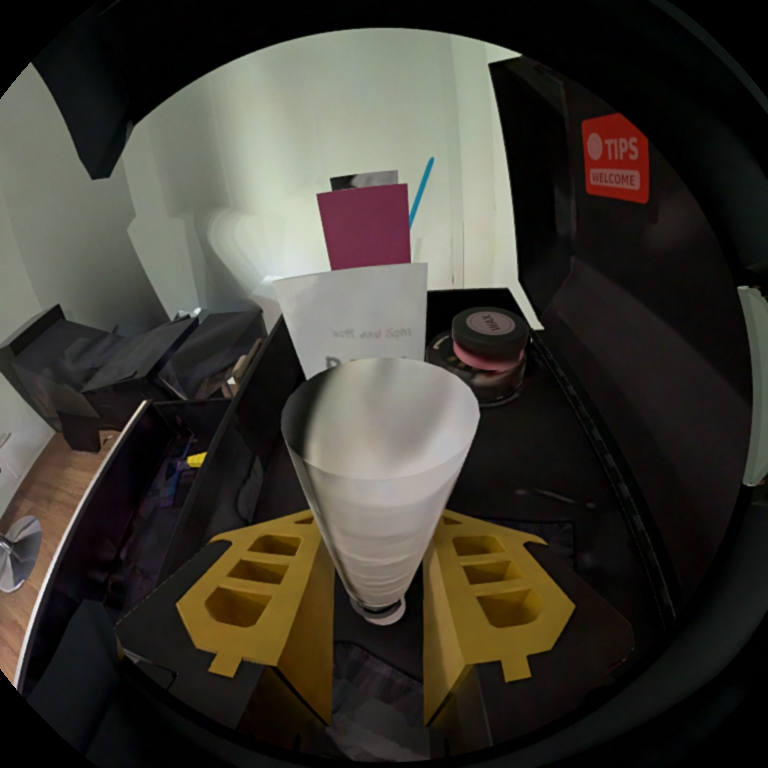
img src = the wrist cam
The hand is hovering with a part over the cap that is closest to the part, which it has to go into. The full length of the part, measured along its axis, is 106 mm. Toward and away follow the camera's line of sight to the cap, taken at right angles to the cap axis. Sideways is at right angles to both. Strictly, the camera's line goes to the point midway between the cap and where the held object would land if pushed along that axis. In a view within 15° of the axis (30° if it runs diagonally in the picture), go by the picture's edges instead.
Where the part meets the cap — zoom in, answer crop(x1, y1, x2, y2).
crop(320, 540, 420, 640)
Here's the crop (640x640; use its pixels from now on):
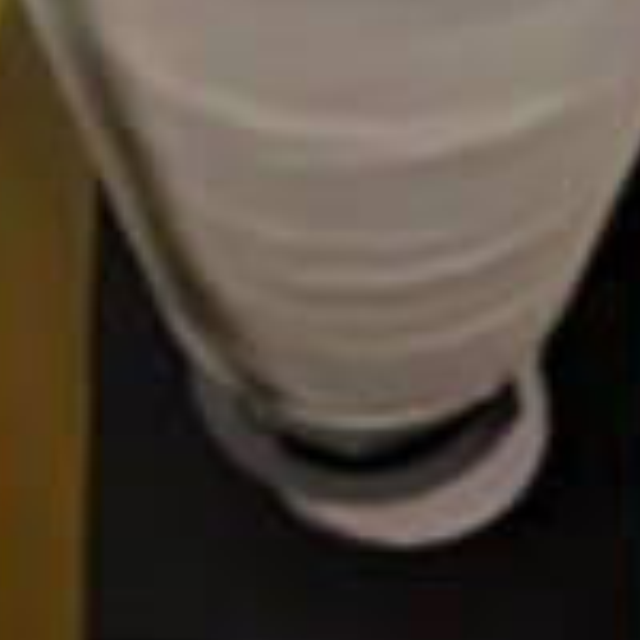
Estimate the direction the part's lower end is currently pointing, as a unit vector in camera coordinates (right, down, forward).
[-0.03, 0.78, 0.62]
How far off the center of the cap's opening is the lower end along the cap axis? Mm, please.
3.6 mm
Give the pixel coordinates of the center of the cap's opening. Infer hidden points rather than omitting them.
(362, 345)
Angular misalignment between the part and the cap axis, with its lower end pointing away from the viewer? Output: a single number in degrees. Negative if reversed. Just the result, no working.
3
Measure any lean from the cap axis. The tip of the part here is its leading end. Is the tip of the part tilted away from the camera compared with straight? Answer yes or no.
yes
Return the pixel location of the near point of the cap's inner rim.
(420, 463)
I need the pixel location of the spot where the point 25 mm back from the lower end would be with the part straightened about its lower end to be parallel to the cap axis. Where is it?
(301, 220)
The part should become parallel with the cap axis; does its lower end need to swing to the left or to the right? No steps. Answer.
right
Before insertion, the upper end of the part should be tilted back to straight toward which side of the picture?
Left
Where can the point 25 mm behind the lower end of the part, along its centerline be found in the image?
(360, 221)
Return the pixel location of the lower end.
(356, 335)
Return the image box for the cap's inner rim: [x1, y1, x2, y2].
[224, 223, 503, 472]
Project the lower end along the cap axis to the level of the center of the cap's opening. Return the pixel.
(362, 349)
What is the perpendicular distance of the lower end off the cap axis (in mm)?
0.2 mm
